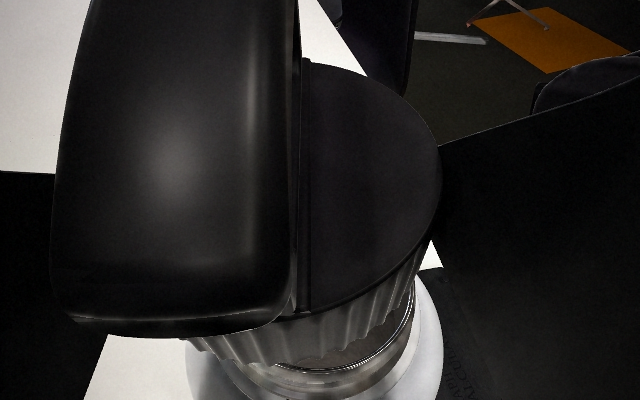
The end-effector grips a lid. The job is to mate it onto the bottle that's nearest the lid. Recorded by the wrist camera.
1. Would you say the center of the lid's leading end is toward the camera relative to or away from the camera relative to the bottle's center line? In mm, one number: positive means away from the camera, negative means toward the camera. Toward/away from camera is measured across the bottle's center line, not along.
-1.8
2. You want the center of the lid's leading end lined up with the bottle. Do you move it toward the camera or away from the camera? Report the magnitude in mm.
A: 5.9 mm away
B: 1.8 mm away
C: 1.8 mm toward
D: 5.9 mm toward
B
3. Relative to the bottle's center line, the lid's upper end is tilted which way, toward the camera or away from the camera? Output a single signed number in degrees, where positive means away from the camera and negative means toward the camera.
-4
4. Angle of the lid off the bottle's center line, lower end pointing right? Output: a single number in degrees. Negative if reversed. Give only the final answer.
4
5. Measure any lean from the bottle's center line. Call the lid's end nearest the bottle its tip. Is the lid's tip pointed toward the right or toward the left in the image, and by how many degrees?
Toward the right, 4°
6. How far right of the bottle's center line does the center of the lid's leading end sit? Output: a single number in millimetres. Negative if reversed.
-9.6
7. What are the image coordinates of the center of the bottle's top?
(317, 275)
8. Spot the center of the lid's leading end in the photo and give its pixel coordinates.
(280, 222)
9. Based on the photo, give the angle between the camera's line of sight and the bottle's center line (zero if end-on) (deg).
32
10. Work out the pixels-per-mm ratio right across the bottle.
3.4
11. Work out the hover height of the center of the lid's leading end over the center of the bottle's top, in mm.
26.7
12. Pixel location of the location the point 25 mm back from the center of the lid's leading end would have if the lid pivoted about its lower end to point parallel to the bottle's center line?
(275, 141)
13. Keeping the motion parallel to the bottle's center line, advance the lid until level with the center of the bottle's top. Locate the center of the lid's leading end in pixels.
(284, 281)
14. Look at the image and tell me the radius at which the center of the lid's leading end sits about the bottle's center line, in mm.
9.7
